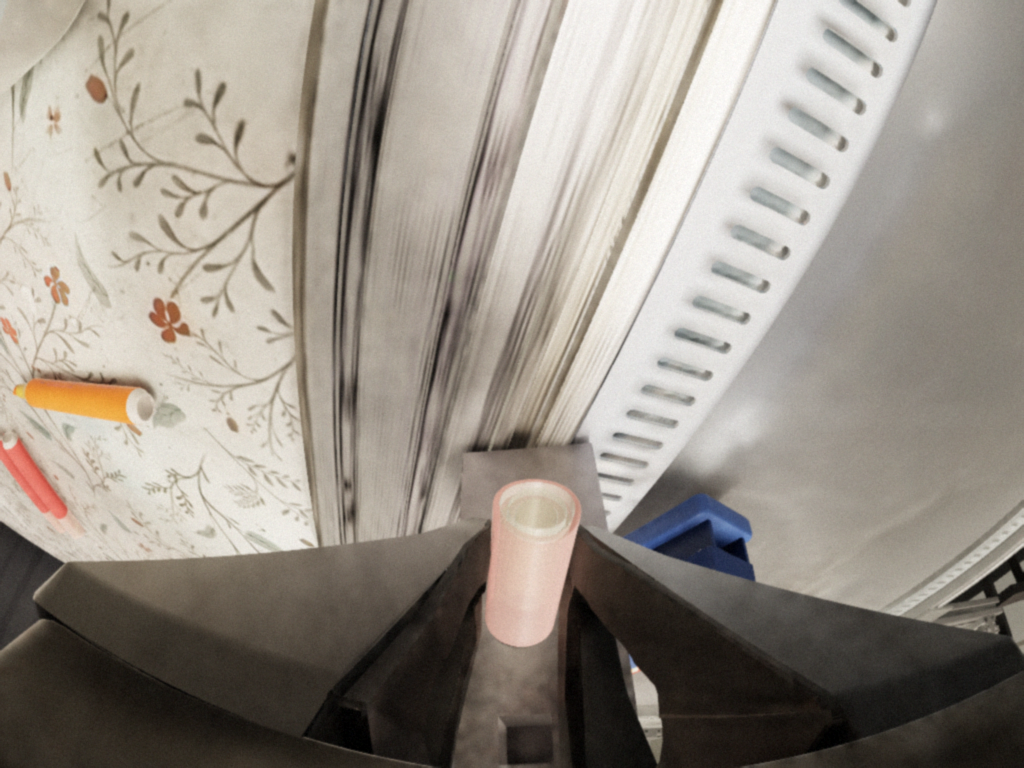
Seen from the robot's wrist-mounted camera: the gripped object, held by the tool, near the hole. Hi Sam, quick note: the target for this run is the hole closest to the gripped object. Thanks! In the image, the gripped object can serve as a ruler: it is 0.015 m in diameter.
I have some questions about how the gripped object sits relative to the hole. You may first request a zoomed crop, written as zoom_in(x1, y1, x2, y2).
zoom_in(360, 468, 660, 768)
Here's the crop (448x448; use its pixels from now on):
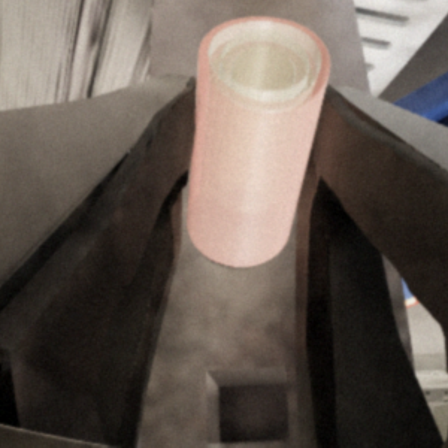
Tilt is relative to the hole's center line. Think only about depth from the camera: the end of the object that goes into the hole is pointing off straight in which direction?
Toward the camera
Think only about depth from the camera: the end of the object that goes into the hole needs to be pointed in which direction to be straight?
Away from the camera
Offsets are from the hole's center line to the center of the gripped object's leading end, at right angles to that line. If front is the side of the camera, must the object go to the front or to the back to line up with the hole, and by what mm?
To the back, 7 mm.
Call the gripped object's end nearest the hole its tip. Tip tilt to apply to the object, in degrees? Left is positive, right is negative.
-10°
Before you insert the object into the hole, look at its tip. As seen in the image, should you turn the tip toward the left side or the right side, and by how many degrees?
The right side, 10 degrees
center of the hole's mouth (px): [238, 220]
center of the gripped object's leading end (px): [238, 223]
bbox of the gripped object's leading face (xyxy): [187, 182, 290, 267]
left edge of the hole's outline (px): [188, 229]
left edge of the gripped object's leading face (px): [187, 227]
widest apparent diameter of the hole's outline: 102 px
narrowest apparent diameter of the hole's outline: 91 px
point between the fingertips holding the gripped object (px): [252, 125]
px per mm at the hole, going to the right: 6.0
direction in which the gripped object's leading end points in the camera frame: [-0.07, 0.86, 0.50]
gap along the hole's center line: 16 mm
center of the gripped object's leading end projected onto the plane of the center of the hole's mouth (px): [245, 255]
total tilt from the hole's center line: 14°
